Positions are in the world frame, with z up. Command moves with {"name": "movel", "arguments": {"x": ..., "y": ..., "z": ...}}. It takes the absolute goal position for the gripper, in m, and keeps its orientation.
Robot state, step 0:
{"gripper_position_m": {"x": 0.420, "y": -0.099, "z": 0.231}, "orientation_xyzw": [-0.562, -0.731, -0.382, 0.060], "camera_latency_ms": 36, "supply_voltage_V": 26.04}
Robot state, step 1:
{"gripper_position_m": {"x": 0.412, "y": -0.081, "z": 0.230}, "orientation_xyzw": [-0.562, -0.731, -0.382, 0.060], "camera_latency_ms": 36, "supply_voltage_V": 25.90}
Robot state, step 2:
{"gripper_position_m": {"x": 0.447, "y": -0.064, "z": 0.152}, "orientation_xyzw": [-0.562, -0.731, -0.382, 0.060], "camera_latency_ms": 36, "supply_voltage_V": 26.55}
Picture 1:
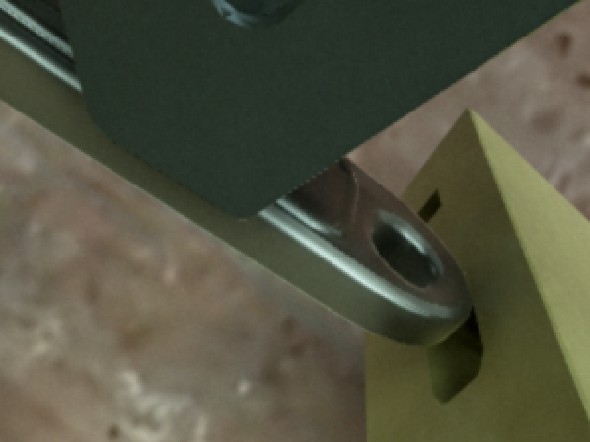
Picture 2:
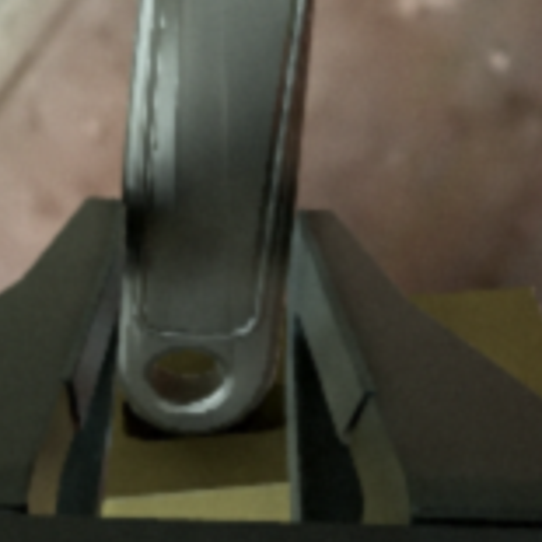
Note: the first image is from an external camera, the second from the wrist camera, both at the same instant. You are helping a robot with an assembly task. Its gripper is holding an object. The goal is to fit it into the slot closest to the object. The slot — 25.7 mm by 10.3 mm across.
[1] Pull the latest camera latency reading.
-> 36 ms

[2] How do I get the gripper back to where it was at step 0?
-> {"name": "movel", "arguments": {"x": 0.420, "y": -0.099, "z": 0.231}}
